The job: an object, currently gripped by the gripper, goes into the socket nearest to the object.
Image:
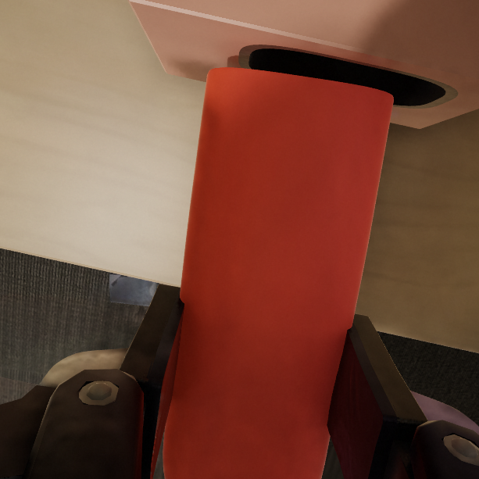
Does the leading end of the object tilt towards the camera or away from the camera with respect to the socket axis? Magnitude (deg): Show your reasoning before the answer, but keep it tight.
Leading end at [298, 89]
50 mm back along its center line: [264, 307]
If it were straight, that would be at [250, 305]
The difference has a component of 0.7 px away from the camera
At about 1.1 px/mm, that's 0.7 / 1.1 = 0.6 mm
Its back end leans asin(0.6 / 50) = 1° that way, so its leading end points towards the camera
Answer: Towards, 1°
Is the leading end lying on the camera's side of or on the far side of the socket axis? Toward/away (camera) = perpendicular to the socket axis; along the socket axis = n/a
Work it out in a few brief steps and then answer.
Leading end at [298, 89], socket at [342, 80]
Gap along the axis ≈ 4.7 mm
Pushed straight in, it lands at [302, 67]
Its miss has a component of 5.4 px towards the camera
Scale that way ≈ 1.51 px/mm
Offset = 5.4 / 1.51 = 3.6 mm
Answer: Camera's side
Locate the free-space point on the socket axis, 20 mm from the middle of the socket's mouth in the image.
[322, 167]
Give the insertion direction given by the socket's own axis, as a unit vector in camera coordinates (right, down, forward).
[0.21, -0.97, -0.09]
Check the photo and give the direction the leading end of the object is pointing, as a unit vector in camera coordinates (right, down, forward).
[0.14, -0.99, -0.09]
